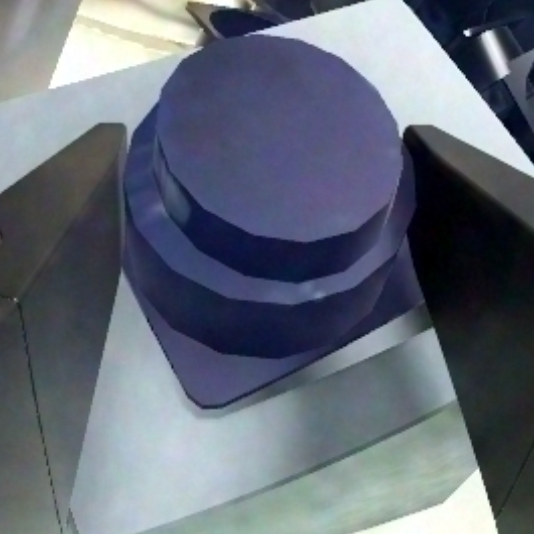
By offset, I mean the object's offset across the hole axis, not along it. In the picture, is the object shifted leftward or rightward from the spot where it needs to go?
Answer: It's shifted leftward.
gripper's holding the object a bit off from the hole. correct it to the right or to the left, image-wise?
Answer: to the right
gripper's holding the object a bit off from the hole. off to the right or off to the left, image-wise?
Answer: to the left
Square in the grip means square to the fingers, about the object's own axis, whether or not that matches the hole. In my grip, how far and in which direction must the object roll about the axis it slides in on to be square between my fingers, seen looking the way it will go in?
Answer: 27° clockwise
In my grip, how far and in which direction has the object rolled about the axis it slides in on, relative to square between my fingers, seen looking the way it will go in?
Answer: 27° counterclockwise
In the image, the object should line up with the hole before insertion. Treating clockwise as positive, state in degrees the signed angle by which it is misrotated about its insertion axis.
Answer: -5°
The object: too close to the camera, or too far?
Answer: Too close
